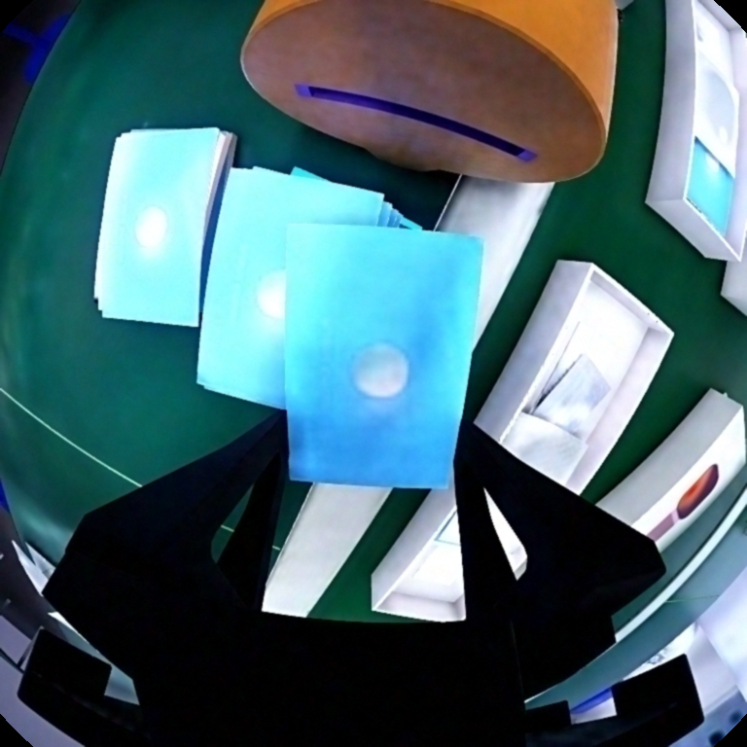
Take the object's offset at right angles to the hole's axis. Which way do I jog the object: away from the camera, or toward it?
toward
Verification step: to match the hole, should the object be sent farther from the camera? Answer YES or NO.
NO
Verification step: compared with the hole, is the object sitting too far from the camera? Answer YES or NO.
YES
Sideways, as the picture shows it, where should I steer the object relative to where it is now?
Further left
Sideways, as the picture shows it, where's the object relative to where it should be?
Too far right
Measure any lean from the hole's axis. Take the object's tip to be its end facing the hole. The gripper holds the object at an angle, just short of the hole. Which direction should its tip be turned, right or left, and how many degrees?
Right, 12 degrees
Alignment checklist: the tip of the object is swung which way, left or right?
left
